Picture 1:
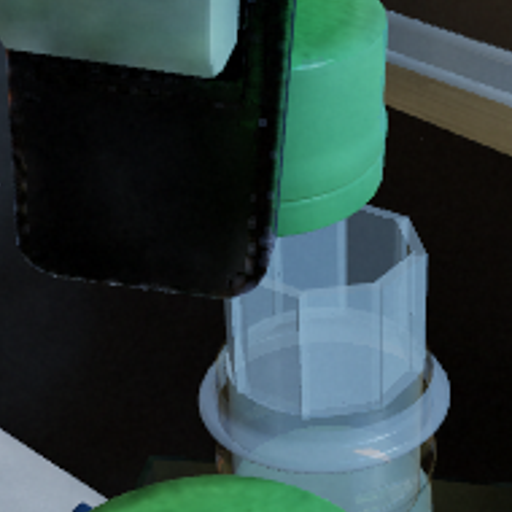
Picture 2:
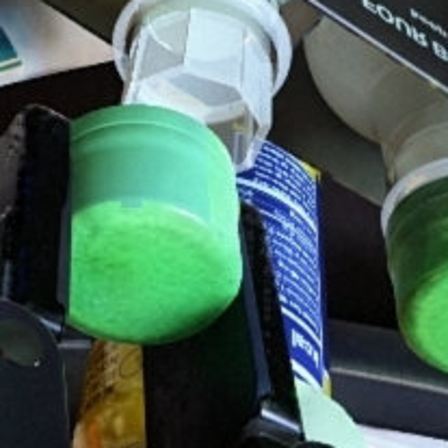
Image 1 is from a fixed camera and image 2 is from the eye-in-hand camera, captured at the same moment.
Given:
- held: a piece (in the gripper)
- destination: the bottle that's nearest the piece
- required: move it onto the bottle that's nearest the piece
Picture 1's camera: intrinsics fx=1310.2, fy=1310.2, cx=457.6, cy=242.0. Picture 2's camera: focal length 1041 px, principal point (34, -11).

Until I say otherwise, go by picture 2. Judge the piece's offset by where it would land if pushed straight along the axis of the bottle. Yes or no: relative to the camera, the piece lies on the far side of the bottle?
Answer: Yes
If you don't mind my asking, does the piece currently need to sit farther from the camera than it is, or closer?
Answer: closer
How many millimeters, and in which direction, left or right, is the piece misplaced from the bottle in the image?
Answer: 6.3 mm, left
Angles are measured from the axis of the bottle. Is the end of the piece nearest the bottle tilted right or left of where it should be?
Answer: left
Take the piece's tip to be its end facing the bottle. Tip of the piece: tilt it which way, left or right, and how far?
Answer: 7° to the right
